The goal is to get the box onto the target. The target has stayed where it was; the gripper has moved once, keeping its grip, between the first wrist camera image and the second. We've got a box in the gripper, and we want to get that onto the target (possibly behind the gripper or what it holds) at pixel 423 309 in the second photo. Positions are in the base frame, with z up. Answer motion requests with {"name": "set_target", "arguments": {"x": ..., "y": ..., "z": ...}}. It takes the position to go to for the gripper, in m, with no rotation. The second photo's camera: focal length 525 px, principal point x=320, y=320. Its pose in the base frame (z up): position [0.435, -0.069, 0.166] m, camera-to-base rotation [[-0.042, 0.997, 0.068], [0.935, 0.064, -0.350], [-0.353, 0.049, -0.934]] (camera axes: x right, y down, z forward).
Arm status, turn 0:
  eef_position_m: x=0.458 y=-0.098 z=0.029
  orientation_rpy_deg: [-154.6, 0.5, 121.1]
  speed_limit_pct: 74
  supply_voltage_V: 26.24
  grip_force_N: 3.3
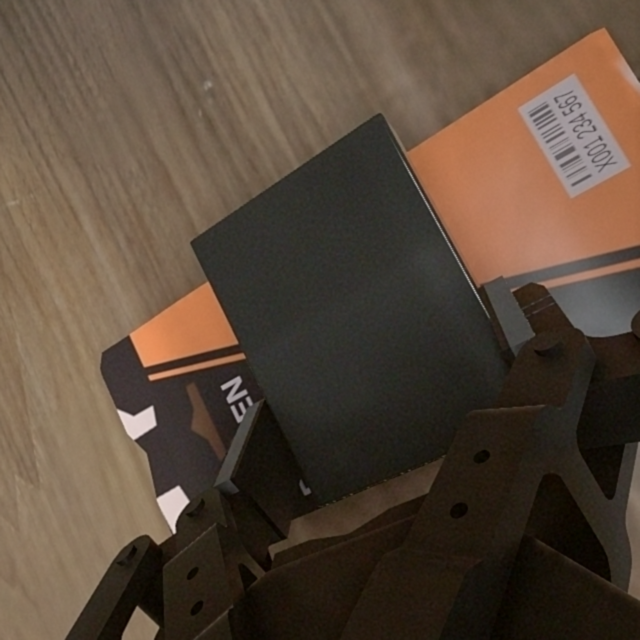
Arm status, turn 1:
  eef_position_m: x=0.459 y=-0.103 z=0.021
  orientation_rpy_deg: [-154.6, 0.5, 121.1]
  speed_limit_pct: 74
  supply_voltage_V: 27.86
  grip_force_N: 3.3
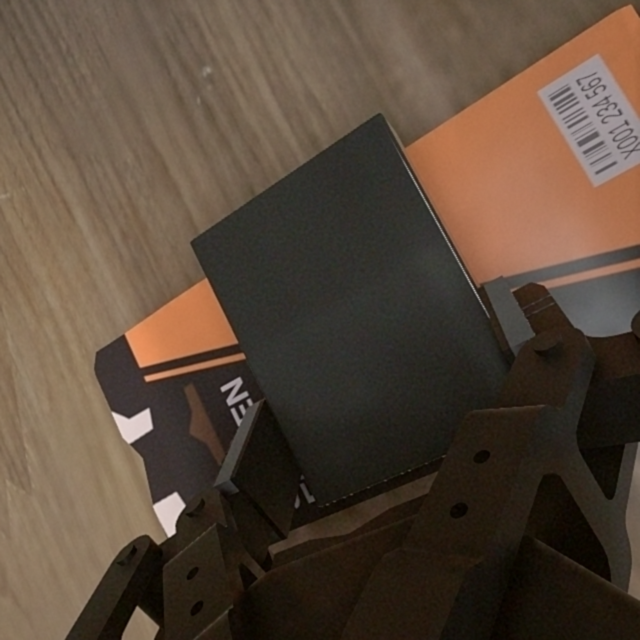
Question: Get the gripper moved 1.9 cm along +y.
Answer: {"name": "set_target", "arguments": {"x": 0.459, "y": -0.084, "z": 0.021}}
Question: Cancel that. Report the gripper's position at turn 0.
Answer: x=0.458 y=-0.098 z=0.029
